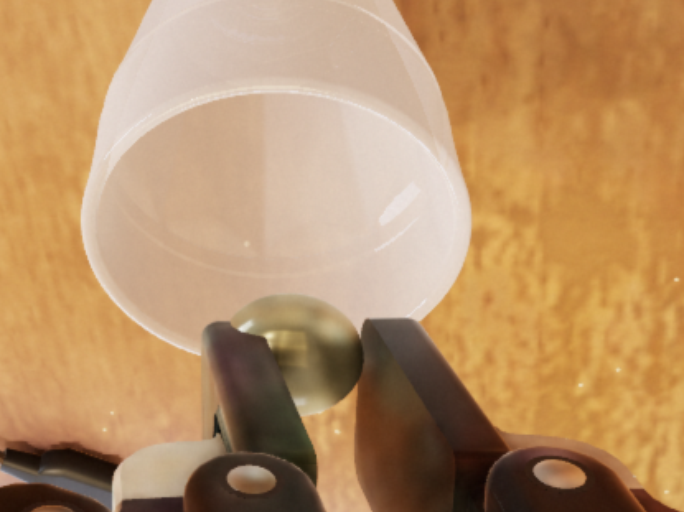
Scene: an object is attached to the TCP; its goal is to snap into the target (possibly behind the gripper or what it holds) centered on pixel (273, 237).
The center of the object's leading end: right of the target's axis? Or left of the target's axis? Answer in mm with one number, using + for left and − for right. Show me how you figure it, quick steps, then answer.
Leading end at (290, 335), target at (273, 237)
Gap along the axis ≈ 17.0 mm
Pushed straight in, it lands at (287, 240)
Its miss has a component of 14.8 px right
Scale that way ≈ 7.69 px/mm
Offset = 14.8 / 7.69 = 1.9 mm
=> -1.9
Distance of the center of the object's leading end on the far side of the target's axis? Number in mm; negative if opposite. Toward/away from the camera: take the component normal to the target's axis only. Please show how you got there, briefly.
Leading end at (290, 335), target at (273, 237)
Gap along the axis ≈ 17.0 mm
Pushed straight in, it lands at (287, 240)
Its miss has a component of 3.1 px away from the camera
Scale that way ≈ 5.63 px/mm
Offset = 3.1 / 5.63 = 0.6 mm
=> 0.6
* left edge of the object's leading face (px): (222, 334)
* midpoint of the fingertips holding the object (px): (305, 391)
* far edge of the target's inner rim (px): (275, 360)
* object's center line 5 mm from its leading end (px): (290, 364)
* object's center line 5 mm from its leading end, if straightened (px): (291, 366)
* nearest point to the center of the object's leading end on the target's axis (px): (274, 332)
